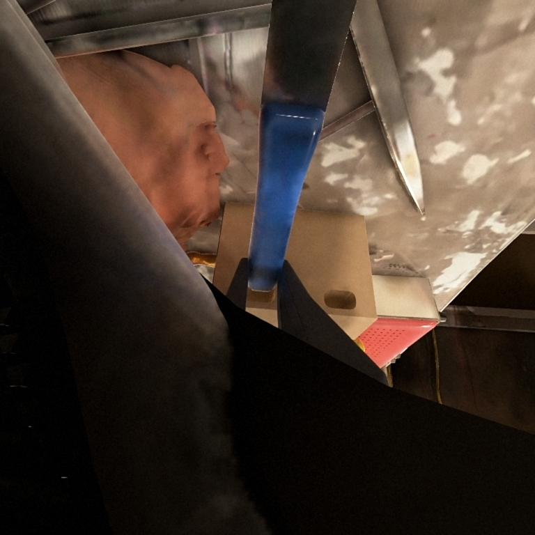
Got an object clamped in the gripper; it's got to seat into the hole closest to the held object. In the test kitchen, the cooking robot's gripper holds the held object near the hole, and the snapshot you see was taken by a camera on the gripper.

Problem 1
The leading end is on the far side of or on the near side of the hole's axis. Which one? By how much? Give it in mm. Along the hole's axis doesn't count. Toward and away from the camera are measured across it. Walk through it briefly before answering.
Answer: Leading end at (260, 287), hole at (258, 292)
Gap along the axis ≈ 10.7 mm
Pushed straight in, it lands at (259, 295)
Its miss has a component of 3.1 px to the near side
Scale that way ≈ 1.64 px/mm
Offset = 3.1 / 1.64 = 1.9 mm
Answer: Near side, 1.9 mm

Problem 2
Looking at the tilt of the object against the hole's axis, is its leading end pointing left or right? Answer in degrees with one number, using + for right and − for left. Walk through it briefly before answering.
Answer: Leading end at (260, 287)
50 mm back along its center line: (271, 230)
If it were straight, that would be at (270, 230)
The difference has a component of 1.4 px right
At about 2.58 px/mm, that's 1.4 / 2.58 = 0.5 mm
Its tail end leans asin(0.5 / 50) = 1° that way, so its leading end points left
Answer: -1

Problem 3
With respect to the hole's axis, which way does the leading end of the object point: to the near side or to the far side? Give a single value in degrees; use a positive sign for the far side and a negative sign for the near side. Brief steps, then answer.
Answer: Leading end at (260, 287)
50 mm back along its center line: (271, 230)
If it were straight, that would be at (270, 230)
The difference has a component of 0.3 px to the far side
At about 2.08 px/mm, that's 0.3 / 2.08 = 0.1 mm
Its tail end leans asin(0.1 / 50) = 0° that way
Answer: 0
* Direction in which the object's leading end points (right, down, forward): [-0.10, 0.49, 0.86]
